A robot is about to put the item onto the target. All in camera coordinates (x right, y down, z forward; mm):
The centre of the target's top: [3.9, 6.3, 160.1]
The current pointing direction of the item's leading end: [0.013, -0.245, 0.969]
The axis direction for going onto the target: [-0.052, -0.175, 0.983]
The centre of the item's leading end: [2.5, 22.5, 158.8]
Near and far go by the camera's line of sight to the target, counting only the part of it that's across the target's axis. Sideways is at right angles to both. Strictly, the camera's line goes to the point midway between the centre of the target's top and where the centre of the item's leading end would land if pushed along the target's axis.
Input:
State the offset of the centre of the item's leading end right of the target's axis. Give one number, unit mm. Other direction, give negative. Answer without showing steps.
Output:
-5.6

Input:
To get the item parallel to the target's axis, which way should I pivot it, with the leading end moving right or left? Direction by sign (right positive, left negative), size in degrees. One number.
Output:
-4.6

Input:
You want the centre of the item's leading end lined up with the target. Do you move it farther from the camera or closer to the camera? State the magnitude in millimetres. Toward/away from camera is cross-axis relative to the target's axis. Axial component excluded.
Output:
14.8 mm closer

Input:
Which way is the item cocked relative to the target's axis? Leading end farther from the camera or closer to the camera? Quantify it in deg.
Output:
3.0° closer
